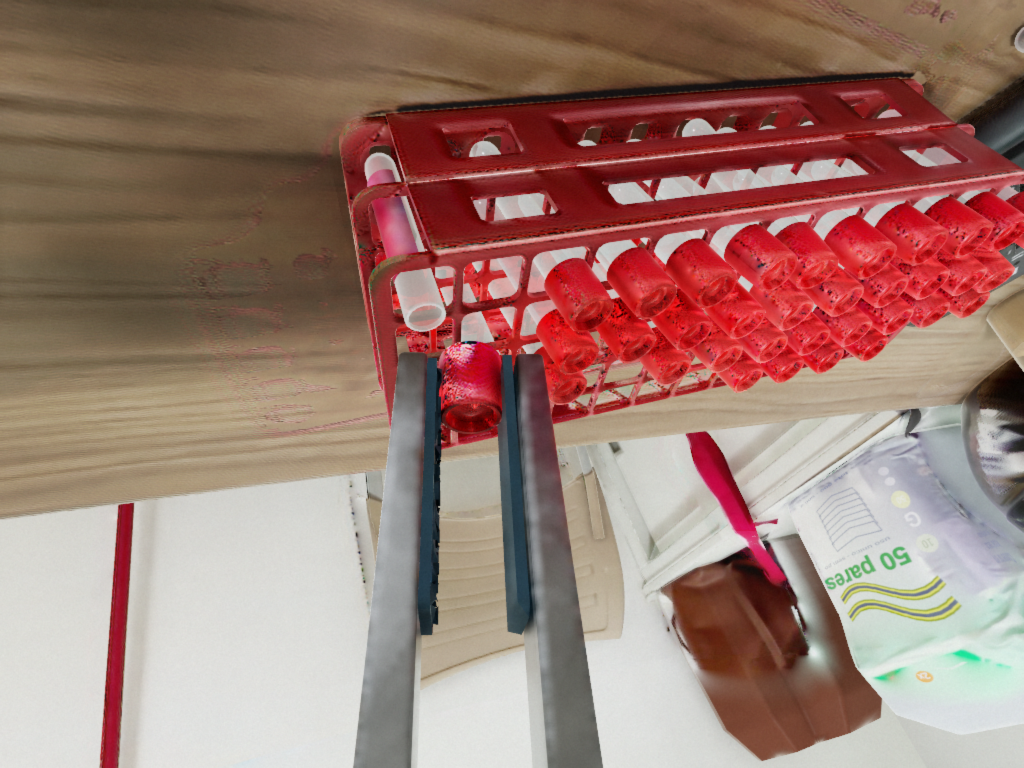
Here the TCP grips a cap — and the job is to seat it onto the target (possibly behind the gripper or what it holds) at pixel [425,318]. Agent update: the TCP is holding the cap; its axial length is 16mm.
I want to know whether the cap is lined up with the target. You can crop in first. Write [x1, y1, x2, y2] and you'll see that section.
[320, 160, 590, 430]
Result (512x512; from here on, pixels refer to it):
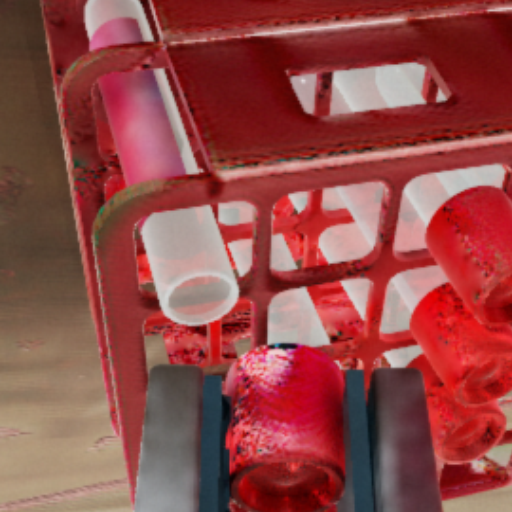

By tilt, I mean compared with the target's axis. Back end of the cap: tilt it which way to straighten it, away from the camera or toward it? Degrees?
Away from the camera, 4°

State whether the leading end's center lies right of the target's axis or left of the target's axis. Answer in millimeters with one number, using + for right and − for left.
7

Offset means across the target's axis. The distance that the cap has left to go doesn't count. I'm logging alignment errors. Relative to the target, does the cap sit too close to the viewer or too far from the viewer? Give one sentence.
It sits too close to the viewer.

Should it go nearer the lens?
No

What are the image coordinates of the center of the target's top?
(200, 299)

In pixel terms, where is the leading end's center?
(285, 380)

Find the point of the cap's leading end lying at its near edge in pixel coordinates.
(275, 341)

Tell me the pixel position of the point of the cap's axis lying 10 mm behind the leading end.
(286, 445)

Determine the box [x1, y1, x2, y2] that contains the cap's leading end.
[226, 341, 342, 415]

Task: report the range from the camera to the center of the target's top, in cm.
15.5 cm

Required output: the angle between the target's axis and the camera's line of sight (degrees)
48

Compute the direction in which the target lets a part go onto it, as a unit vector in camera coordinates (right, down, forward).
[-0.30, -0.79, 0.54]

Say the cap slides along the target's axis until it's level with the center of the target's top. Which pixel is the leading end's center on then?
(238, 243)
